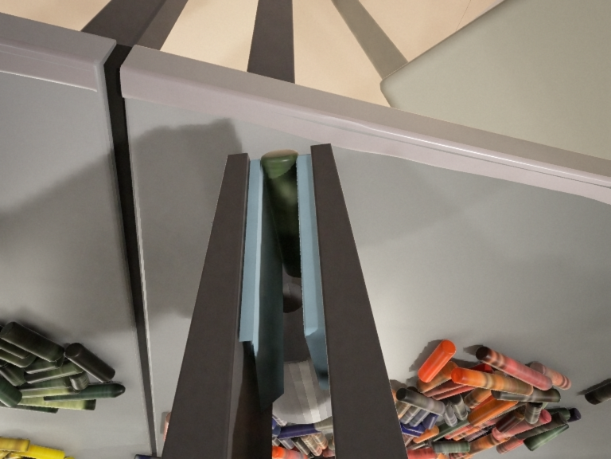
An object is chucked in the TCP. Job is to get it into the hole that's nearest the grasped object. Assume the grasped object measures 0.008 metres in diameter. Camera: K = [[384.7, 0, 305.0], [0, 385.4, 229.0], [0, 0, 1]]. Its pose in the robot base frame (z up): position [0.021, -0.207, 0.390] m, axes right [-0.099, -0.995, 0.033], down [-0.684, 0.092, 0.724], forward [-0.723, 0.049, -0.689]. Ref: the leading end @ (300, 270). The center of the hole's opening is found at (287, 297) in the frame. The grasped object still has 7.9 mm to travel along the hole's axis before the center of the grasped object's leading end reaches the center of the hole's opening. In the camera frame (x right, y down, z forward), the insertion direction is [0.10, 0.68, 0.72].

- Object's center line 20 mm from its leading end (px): (289, 207)
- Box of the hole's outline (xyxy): [270, 282, 305, 313]
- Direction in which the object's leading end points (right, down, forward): [0.12, 0.77, 0.62]
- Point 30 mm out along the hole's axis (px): (268, 218)
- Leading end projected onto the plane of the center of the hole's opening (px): (303, 288)
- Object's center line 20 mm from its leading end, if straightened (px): (290, 215)
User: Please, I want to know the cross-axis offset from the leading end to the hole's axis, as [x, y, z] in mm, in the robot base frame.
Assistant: [0.0, 4.5, 2.4]
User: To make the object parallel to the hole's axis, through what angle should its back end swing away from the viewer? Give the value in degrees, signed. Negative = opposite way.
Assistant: -8
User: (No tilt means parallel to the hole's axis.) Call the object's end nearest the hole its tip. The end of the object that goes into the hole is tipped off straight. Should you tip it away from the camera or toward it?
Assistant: away
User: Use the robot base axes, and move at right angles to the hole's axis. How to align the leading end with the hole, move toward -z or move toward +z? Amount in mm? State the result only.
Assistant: 2 mm +z
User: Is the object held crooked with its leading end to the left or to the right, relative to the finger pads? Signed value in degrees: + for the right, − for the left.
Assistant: 0
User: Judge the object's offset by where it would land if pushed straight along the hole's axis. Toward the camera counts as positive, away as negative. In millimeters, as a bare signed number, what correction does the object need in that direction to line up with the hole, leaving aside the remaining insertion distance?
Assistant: 2
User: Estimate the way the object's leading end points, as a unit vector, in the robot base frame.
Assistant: [-0.99, -0.02, 0.13]
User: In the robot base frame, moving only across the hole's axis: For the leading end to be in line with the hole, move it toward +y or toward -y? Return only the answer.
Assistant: +y
